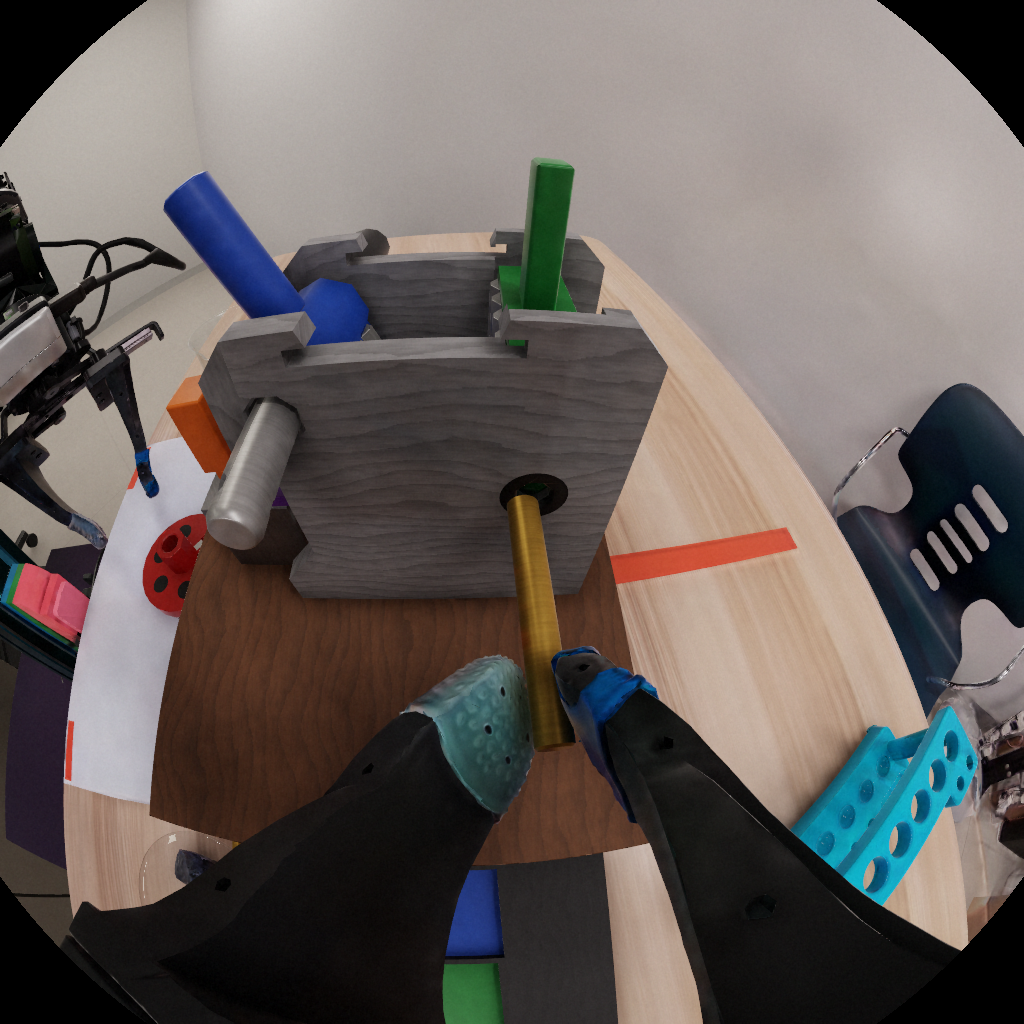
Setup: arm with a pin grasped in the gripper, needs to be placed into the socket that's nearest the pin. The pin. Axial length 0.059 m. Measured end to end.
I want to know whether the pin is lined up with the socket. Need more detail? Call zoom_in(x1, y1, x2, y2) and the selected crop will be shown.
zoom_in(410, 460, 580, 630)
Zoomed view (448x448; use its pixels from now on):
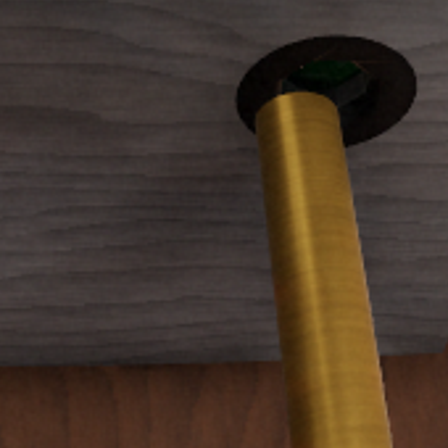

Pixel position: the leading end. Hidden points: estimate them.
(296, 114)

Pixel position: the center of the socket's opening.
(327, 95)

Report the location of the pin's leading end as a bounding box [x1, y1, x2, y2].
[254, 87, 337, 140]

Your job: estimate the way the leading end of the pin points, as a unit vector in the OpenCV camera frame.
[-0.09, -0.79, 0.61]

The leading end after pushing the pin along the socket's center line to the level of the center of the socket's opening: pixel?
(293, 86)

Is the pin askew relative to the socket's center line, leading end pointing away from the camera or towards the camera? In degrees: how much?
Away, 1 deg

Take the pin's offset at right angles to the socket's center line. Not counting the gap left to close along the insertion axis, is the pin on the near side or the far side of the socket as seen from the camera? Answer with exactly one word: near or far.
near

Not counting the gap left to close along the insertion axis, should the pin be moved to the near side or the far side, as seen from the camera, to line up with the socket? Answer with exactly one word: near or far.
far

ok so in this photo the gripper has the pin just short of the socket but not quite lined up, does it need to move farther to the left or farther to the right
farther to the right

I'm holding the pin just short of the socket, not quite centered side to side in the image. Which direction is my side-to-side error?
Leftward.
